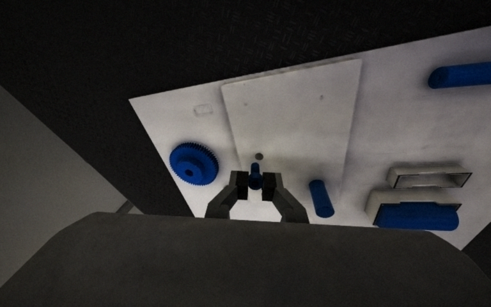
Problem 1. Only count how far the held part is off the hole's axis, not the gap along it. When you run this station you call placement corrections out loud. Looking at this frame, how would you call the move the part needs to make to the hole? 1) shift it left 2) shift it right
2

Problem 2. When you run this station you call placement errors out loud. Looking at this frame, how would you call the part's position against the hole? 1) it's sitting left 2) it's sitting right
1

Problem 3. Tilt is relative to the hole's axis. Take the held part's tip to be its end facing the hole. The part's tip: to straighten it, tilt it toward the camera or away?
Toward, by 7°.

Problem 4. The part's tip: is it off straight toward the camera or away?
Away, by 7°.

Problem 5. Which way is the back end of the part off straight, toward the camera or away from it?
Toward the camera, by 7°.

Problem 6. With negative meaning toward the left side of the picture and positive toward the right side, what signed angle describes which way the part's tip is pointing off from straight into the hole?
-6°

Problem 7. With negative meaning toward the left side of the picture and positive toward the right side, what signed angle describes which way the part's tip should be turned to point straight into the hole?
+6°

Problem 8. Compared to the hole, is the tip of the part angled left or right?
Left.
